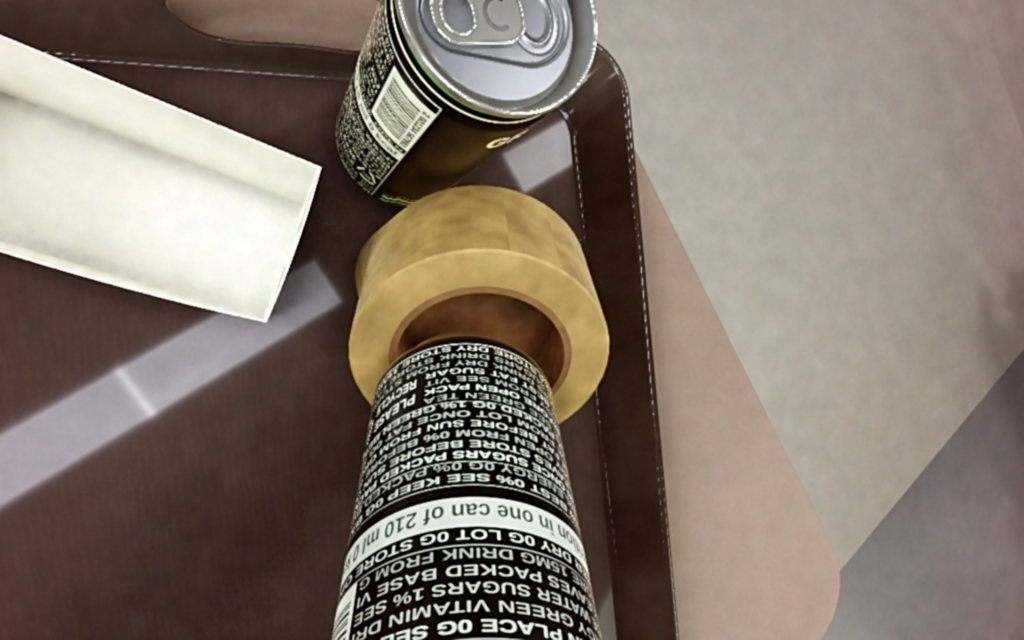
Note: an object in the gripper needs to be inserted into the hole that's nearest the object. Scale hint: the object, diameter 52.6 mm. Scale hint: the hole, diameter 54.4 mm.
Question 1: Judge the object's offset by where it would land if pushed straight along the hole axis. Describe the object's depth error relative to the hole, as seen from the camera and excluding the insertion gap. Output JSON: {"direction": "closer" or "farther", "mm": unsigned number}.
{"direction": "farther", "mm": 0.8}
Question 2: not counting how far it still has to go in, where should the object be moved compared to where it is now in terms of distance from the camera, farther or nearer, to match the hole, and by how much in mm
nearer, 0.8 mm
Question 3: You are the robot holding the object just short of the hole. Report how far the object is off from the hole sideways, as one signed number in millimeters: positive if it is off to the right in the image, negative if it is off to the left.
-5.7 mm
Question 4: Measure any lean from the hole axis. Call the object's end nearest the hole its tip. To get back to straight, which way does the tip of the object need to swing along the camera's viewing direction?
Toward the camera
